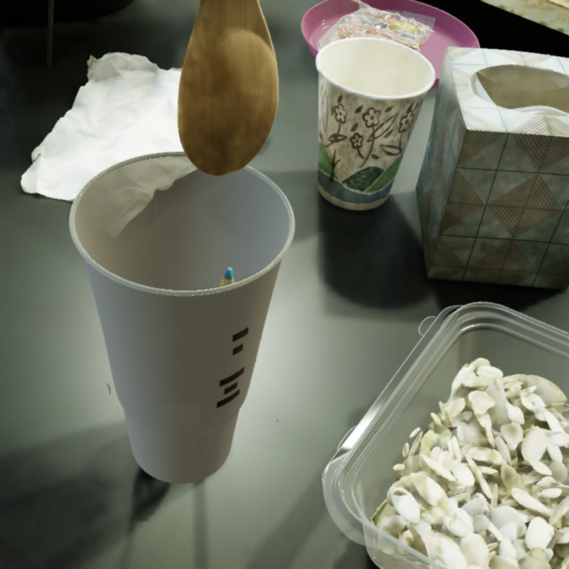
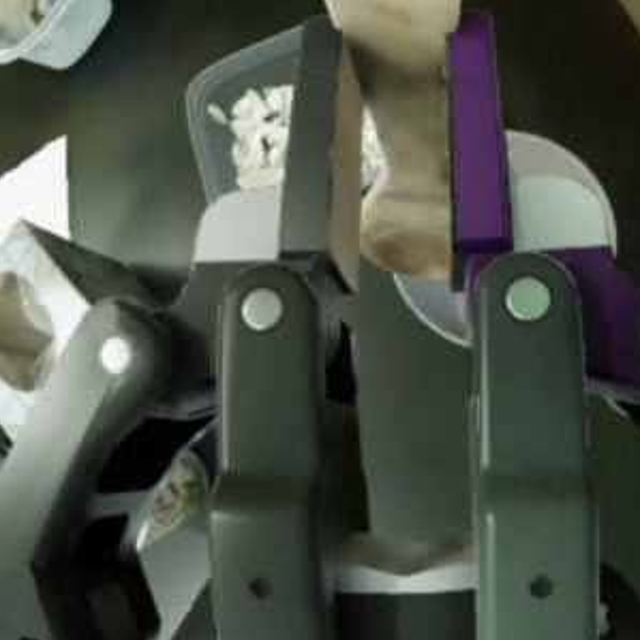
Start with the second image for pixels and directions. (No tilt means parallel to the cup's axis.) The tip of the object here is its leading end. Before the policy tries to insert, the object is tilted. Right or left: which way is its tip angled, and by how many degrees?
Left, 4 degrees
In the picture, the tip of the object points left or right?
left
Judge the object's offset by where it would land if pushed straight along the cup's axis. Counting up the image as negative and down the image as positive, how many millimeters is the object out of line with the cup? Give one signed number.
+16 mm
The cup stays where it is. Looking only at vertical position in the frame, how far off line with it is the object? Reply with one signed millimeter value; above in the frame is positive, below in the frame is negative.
-16 mm
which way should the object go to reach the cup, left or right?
right
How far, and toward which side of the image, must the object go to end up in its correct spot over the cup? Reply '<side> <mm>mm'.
right 32mm
